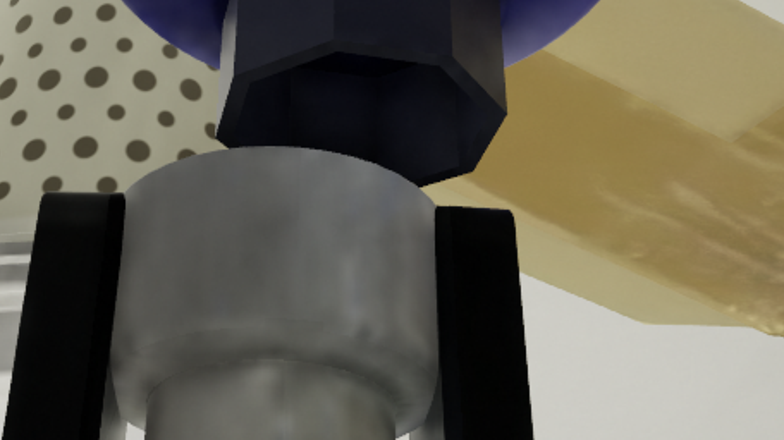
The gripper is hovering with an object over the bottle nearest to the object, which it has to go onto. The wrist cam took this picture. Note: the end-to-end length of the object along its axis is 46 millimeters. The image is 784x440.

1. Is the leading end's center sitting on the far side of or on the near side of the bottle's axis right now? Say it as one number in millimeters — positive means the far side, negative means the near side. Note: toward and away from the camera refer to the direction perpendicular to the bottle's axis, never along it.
13
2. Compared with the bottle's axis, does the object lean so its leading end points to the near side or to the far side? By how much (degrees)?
0°
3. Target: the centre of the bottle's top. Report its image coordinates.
[359, 126]
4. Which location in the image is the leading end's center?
[277, 232]
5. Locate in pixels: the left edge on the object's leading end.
[109, 229]
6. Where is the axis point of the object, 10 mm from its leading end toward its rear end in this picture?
[274, 339]
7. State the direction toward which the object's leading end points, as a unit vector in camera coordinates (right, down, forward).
[0.02, -0.81, 0.58]
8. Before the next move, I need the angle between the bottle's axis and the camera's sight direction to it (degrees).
57
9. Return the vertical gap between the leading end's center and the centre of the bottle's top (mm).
3
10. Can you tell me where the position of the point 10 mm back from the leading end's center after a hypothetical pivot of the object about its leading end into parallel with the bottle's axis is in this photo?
[274, 339]
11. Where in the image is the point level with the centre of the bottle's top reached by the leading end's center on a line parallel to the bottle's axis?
[278, 204]
